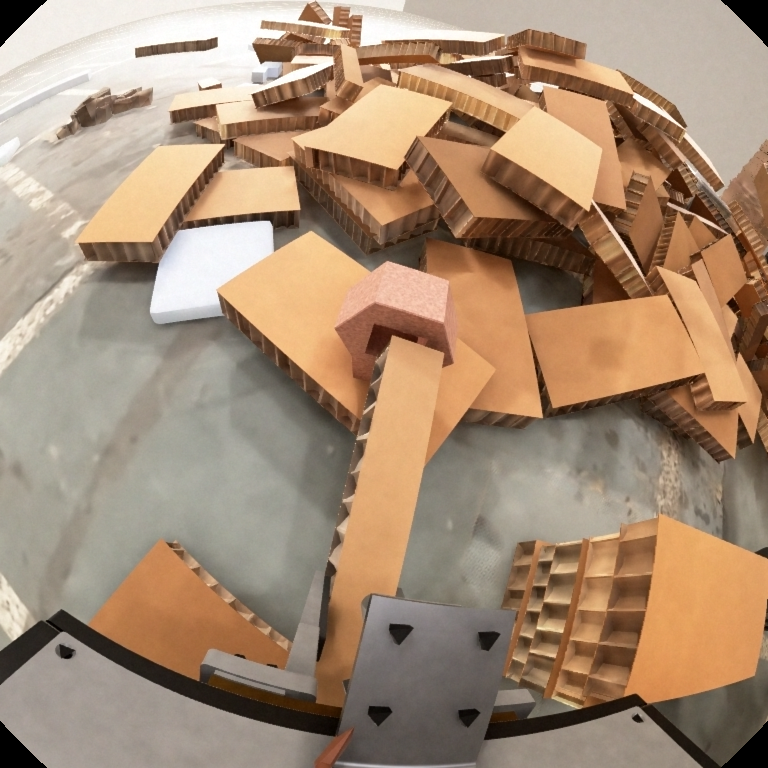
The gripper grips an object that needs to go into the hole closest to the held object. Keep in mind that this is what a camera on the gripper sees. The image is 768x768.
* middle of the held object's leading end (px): [409, 353]
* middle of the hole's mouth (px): [394, 346]
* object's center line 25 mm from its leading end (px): [398, 402]
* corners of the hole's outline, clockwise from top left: [374, 323], [428, 339], [412, 367], [364, 353]
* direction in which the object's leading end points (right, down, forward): [0.21, -0.92, 0.32]
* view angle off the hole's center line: 54 degrees
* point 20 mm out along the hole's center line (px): [387, 380]
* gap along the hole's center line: 0.004 m
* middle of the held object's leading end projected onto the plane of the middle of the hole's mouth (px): [410, 347]
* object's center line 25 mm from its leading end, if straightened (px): [400, 399]

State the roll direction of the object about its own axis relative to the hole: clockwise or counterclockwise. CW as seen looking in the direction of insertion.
clockwise

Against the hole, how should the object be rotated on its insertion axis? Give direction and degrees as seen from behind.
Anticlockwise 6°

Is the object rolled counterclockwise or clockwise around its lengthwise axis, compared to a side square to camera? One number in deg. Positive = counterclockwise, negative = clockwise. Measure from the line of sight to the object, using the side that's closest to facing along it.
-15

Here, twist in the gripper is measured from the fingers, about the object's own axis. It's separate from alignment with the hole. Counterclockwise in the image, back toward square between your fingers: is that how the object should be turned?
Yes

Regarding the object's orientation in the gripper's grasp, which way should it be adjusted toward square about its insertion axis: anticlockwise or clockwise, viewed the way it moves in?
Anticlockwise

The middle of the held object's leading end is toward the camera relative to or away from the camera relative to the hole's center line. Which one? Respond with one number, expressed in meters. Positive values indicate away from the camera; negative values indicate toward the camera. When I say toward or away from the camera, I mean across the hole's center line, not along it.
-0.002

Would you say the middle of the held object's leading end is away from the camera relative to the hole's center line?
no

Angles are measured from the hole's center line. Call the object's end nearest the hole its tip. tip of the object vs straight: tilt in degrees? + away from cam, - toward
-10°

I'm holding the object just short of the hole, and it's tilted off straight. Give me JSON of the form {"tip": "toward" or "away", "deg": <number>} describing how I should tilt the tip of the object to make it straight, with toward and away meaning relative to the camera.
{"tip": "away", "deg": 10}
